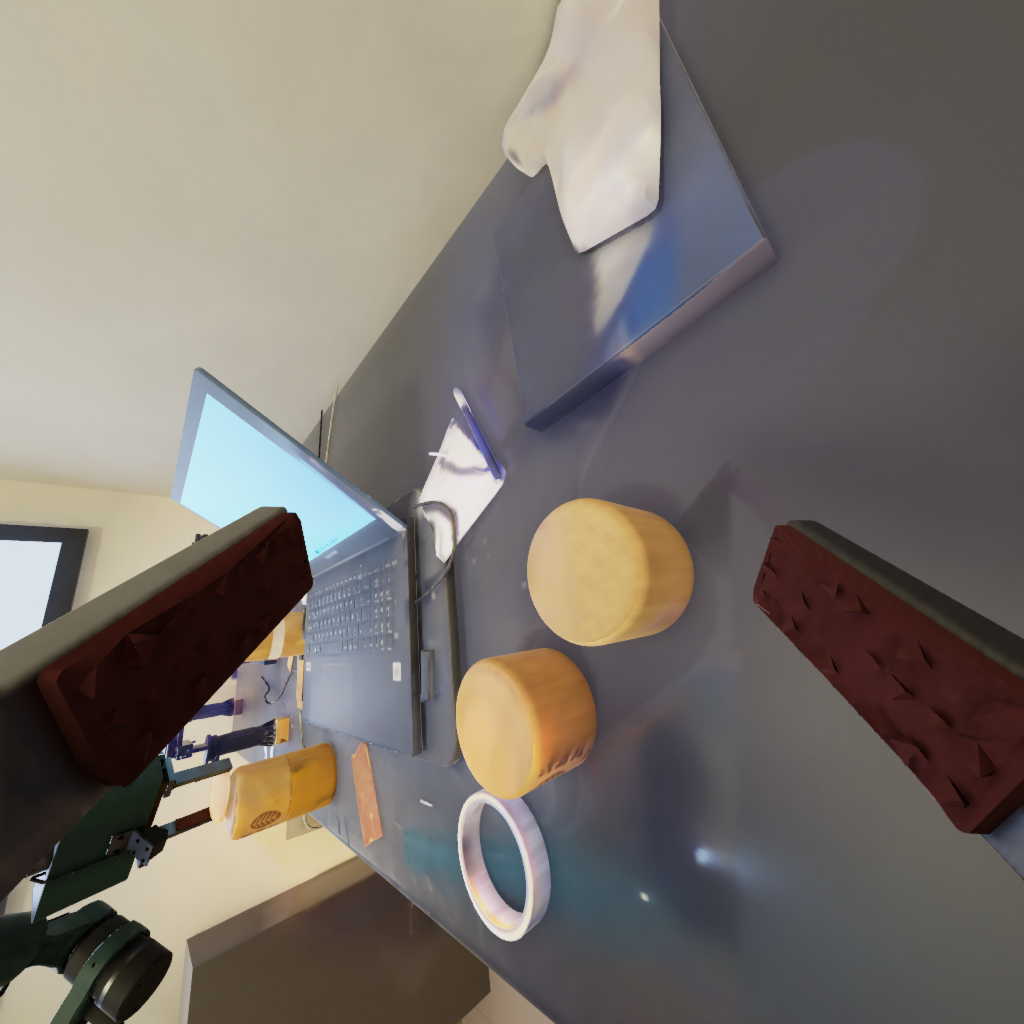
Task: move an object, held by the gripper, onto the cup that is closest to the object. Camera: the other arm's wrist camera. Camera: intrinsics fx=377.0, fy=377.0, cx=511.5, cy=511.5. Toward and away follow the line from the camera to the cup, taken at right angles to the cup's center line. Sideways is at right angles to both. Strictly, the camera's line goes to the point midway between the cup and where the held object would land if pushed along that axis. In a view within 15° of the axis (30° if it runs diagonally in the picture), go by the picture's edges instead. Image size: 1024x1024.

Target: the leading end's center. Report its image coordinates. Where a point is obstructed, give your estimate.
(220, 791)

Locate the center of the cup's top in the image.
(230, 804)

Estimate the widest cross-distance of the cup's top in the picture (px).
65 px

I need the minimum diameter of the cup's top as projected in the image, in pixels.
10 px

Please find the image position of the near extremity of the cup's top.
(235, 803)

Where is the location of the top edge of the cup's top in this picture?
(231, 773)

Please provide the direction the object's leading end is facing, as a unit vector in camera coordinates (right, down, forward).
[0.61, 0.19, 0.77]

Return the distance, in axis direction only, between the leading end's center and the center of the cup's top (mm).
9 mm

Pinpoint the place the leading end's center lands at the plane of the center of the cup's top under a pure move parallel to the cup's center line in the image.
(228, 789)

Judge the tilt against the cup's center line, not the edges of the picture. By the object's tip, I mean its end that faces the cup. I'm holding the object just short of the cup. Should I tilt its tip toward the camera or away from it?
Toward the camera.

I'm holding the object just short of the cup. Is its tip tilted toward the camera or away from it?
Away from the camera.

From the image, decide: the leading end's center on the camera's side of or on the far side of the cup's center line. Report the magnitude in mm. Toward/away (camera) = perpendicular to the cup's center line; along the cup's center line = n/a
Can't tell exactly from this view: somewhere between 1 mm to the far side and 32 mm to the far side. I'd look again from closer, or from another side.
